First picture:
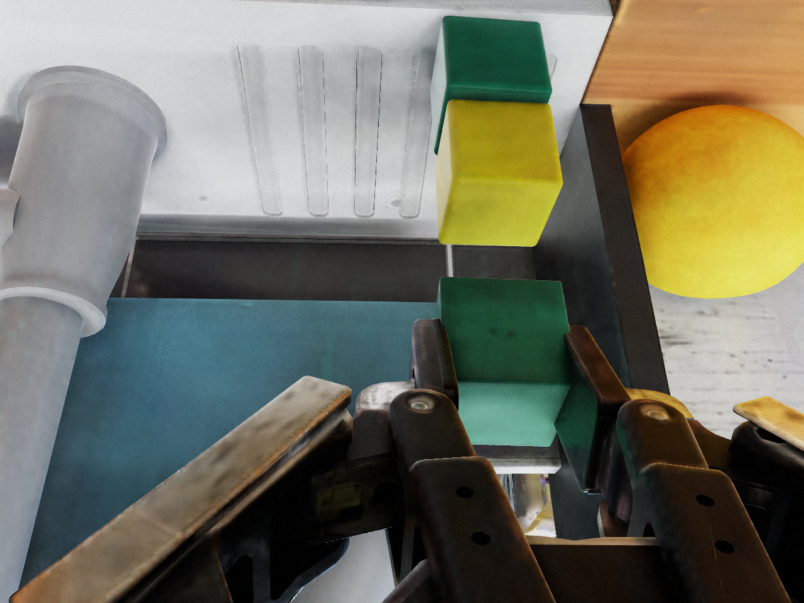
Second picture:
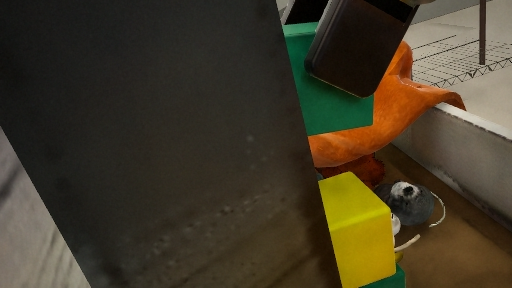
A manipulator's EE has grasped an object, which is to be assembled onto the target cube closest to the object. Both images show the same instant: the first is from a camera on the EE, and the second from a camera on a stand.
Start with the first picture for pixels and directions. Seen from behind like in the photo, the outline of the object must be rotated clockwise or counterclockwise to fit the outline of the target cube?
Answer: clockwise
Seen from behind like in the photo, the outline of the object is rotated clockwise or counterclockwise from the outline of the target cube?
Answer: counterclockwise
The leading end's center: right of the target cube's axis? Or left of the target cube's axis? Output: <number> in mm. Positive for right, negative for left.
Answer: -4.0
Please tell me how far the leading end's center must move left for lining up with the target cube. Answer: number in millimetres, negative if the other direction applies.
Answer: -4.0
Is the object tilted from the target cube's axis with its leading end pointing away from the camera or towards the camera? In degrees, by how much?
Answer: away, 10°
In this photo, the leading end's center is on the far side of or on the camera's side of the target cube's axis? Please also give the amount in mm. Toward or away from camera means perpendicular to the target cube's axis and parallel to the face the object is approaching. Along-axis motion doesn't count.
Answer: far side, 0.1 mm
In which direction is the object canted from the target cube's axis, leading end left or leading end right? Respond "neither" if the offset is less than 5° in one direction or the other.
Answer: neither
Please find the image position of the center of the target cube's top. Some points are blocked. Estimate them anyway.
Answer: (497, 218)
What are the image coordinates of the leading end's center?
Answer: (491, 314)
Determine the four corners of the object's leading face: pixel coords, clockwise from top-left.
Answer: (439, 275), (561, 279), (537, 349), (429, 345)
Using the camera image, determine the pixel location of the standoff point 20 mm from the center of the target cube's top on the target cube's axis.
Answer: (504, 281)
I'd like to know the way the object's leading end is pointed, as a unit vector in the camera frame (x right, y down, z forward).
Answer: [0.01, -0.78, 0.62]
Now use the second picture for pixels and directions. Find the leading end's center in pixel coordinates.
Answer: (309, 119)
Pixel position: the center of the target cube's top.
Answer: (330, 198)
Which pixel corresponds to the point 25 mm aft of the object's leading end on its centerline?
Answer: (307, 41)
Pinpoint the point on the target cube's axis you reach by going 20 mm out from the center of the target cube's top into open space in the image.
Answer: (321, 148)
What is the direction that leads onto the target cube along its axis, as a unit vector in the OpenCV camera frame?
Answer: [0.22, 0.88, 0.42]
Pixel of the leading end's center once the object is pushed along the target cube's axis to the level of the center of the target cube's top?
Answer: (323, 194)
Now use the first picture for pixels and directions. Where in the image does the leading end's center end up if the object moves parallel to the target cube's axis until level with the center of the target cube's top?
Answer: (482, 219)
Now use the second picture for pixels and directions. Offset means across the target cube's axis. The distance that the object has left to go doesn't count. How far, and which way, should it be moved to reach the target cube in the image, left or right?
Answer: 2.2 mm right
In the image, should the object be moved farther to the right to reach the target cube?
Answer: Yes
